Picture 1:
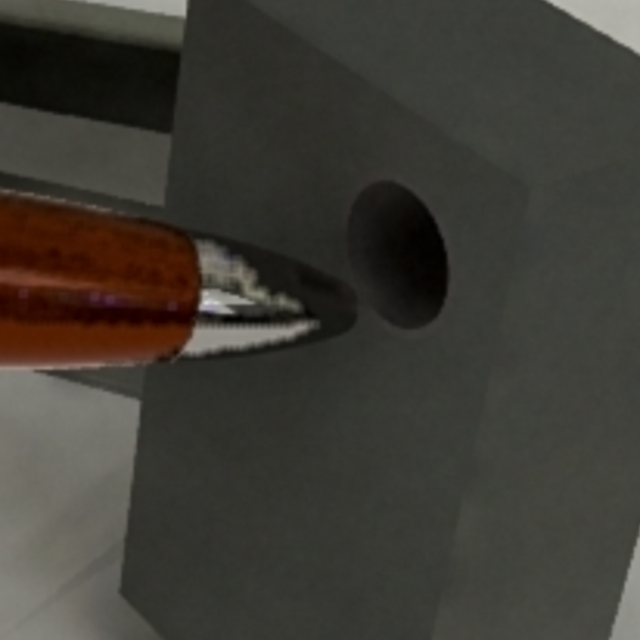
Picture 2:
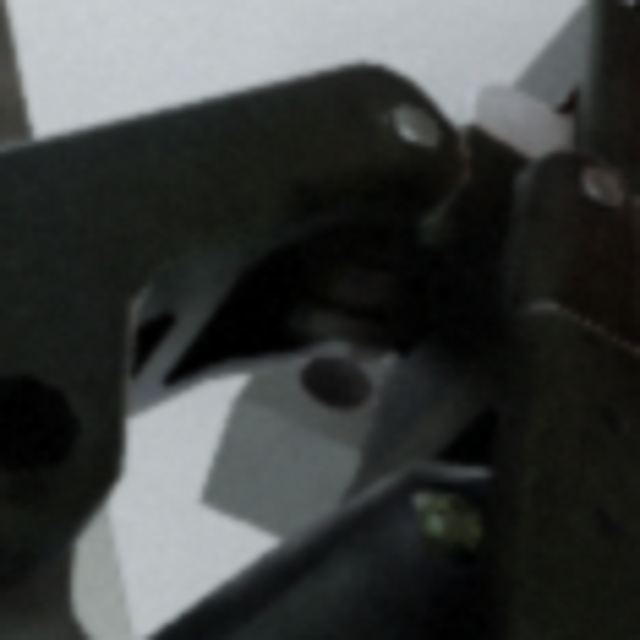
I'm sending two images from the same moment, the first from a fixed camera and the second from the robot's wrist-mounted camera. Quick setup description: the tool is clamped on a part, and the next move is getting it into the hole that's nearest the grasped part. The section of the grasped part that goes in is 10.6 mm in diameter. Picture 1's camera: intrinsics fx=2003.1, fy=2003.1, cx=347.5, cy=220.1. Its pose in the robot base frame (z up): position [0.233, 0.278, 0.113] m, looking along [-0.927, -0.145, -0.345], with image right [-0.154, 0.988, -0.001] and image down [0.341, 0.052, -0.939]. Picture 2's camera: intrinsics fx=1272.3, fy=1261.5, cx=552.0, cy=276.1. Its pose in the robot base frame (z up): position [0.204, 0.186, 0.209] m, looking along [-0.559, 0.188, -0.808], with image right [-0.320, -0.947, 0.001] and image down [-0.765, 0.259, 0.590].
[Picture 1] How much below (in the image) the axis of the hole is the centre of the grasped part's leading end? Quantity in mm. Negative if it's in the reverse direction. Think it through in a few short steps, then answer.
Leading end at [349, 309], hole at [396, 255]
Gap along the axis ≈ 3.3 mm
Pushed straight in, it lands at [381, 298]
Its miss has a component of 36.3 px down in the image
Scale that way ≈ 12.89 px/mm
Offset = 36.3 / 12.89 = 2.8 mm
So: 2.8

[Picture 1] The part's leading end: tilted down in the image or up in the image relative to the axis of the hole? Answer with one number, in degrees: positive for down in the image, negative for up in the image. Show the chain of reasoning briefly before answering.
Leading end at [349, 309]
20 mm back along its center line: [110, 289]
If it were straight, that would be at [135, 380]
The difference has a component of 95.0 px up in the image
At about 13.93 px/mm, that's 95.0 / 13.93 = 6.8 mm
Its back end leans asin(6.8 / 20) = 20° that way, so its leading end points down in the image
So: 20

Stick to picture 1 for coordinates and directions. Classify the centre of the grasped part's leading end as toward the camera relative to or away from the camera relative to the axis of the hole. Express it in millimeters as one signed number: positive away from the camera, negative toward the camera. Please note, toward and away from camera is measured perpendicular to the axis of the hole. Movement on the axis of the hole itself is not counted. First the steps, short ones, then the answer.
Picture 1: leading end at [349, 309], hole at [396, 255]
Picture 2: leading end at [357, 354], hole at [337, 382]
Let g be the gap along the axis, d the offset away from picture 1's camera, and s the offset downward in picture 1
s ≈ 2.8 mm
In picture 1 it looks 4.7 mm out along the axis: 0.78 g + 0.62 d - 0.01 s = 4.7
In picture 2 it looks 1.2 mm across the axis (right is positive): 0.82 d - 0.57 s = 1.2
Solving: g = 3.4 mm, d = 3.4 mm
So: 3.4

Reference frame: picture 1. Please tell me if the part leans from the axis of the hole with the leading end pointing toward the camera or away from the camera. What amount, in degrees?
5 degrees toward

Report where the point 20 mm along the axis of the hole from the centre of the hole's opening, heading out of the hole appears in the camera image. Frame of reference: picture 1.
[186, 322]

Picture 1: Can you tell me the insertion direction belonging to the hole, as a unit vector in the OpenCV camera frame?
[0.76, -0.23, 0.61]

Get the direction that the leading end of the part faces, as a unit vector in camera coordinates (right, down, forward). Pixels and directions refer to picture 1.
[0.87, 0.09, 0.49]

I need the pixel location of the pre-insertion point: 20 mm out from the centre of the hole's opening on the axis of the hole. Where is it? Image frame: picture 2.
[375, 288]

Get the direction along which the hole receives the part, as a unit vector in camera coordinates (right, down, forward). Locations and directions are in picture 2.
[-0.37, 0.75, 0.55]

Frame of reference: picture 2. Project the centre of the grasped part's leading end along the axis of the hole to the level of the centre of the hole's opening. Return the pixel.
[351, 368]

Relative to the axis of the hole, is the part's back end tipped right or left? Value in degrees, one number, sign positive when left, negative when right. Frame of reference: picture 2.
-16

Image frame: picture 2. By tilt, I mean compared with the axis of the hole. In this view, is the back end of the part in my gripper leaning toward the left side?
No

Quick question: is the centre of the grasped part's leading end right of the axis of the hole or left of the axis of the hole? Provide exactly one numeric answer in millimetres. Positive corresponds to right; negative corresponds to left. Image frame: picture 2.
1.2

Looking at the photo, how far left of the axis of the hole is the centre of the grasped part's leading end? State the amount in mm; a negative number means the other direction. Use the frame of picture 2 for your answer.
-1.2
